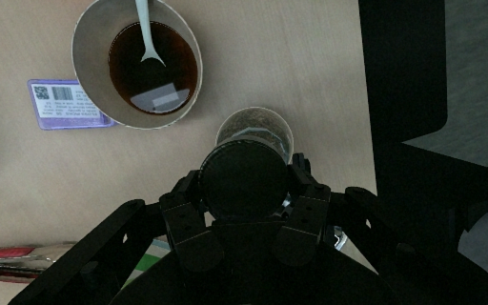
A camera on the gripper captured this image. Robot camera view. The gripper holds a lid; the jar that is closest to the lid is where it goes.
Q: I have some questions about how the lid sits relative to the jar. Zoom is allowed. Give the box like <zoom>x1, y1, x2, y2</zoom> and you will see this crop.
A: <zoom>170, 100, 340, 270</zoom>
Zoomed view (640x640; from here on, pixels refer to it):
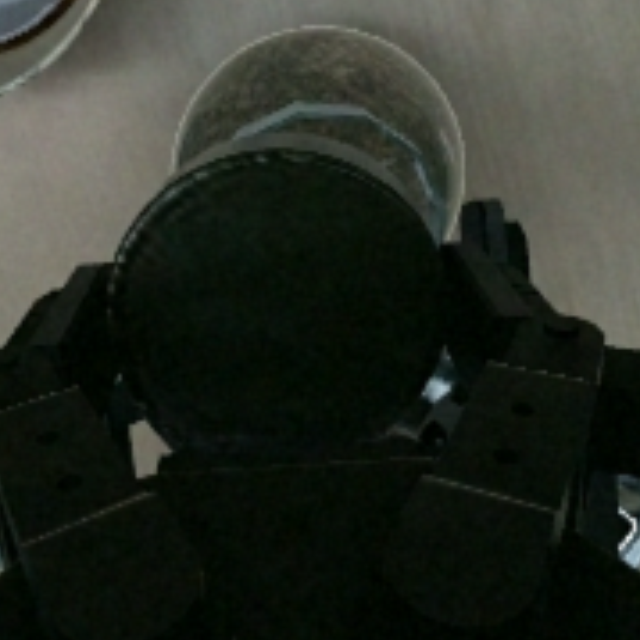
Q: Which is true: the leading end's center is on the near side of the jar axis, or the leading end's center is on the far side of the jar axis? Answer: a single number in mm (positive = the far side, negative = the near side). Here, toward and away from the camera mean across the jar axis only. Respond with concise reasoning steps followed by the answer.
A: Leading end at (282, 285), jar at (321, 237)
Gap along the axis ≈ 20.8 mm
Pushed straight on, it lands at (278, 251)
Its miss has a component of 7.0 px to the far side
Scale that way ≈ 3.9 px/mm
Offset = 7.0 / 3.9 = 1.8 mm
Final answer: 1.8
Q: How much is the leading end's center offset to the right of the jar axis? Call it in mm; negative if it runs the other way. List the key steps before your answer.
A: Leading end at (282, 285), jar at (321, 237)
Gap along the axis ≈ 20.8 mm
Pushed straight on, it lands at (278, 251)
Its miss has a component of 44.3 px left
Scale that way ≈ 4.12 px/mm
Offset = 44.3 / 4.12 = 10.8 mm
Final answer: -10.8
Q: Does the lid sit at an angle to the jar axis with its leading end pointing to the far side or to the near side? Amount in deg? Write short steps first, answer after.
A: Leading end at (282, 285)
10 mm back along its center line: (283, 305)
If it were straight, that would be at (283, 305)
The difference has a component of 0.0 px to the near side
At about 4.57 px/mm, that's 0.0 / 4.57 = 0.0 mm
Its tail end leans asin(0.0 / 10) = 0° that way
Final answer: 0 degrees
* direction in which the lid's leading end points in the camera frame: [-0.03, -0.28, 0.96]
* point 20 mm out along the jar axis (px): (329, 268)
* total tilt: 0 degrees
